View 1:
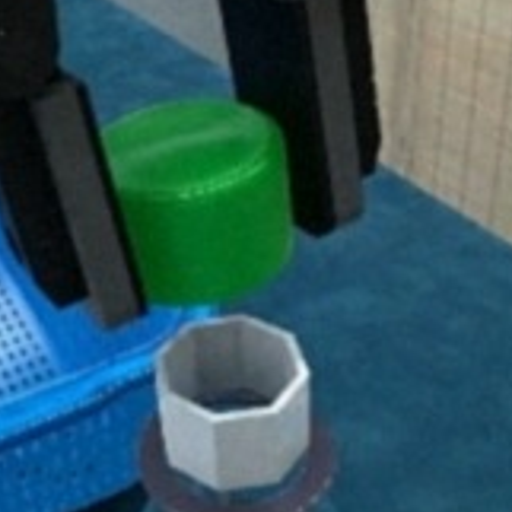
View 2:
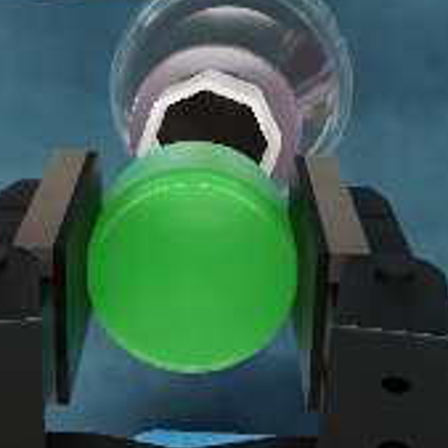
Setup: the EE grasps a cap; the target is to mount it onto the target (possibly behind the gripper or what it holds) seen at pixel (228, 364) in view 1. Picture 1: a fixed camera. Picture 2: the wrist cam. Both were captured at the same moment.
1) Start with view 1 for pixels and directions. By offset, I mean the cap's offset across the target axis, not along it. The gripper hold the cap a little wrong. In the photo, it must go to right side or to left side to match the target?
Right side

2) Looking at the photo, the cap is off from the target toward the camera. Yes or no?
No

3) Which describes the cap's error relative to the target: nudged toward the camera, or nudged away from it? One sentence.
It's nudged away from the camera.

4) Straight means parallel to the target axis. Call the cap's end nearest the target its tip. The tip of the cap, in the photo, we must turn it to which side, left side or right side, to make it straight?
left

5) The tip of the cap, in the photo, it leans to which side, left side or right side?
right

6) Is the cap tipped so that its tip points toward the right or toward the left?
Its tip points toward the right.
